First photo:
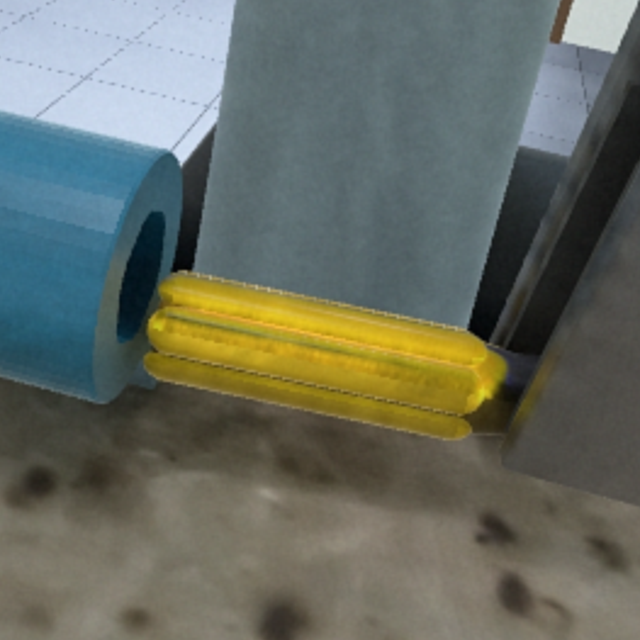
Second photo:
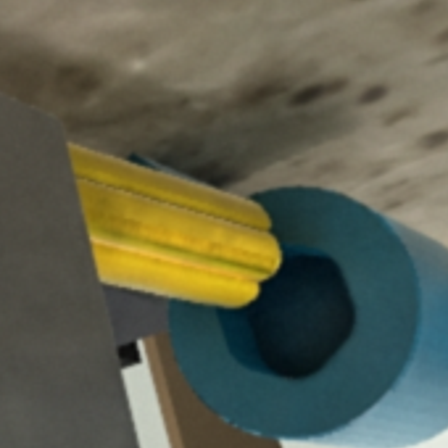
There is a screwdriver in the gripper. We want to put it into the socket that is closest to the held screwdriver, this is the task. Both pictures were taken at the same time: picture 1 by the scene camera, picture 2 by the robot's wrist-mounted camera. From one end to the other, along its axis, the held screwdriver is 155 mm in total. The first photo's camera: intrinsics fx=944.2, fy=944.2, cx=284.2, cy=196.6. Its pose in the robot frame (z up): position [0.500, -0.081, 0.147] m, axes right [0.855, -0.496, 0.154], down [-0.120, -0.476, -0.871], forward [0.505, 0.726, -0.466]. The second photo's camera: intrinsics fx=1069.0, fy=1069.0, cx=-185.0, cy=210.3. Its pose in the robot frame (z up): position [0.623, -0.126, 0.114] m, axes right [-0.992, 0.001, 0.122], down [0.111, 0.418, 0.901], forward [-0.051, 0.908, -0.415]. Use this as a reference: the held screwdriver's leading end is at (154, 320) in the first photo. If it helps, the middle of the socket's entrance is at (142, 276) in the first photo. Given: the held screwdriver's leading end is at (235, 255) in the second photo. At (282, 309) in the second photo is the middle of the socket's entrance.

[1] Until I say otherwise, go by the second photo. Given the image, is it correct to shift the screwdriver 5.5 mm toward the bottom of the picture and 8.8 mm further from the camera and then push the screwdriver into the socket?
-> Not yet. That move goes the wrong way. Swing the screwdriver's rear end 3 degrees toward the top of the picture and 6 degrees nearer to the camera, pivoting on its leading end. Shift the screwdriver 5.5 mm toward the bottom of the picture and 8.8 mm nearer to the camera. Then push it straight in.
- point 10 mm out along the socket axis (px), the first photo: (208, 293)
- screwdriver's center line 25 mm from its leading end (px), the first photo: (315, 354)
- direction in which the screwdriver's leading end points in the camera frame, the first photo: [-0.98, -0.21, 0.00]
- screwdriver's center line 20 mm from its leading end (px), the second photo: (151, 232)
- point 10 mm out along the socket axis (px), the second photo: (249, 299)
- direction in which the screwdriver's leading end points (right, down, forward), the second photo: [0.81, 0.18, 0.56]
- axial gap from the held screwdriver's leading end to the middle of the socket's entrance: 1.5 mm
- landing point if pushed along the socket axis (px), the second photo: (240, 256)
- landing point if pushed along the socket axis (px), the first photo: (144, 317)
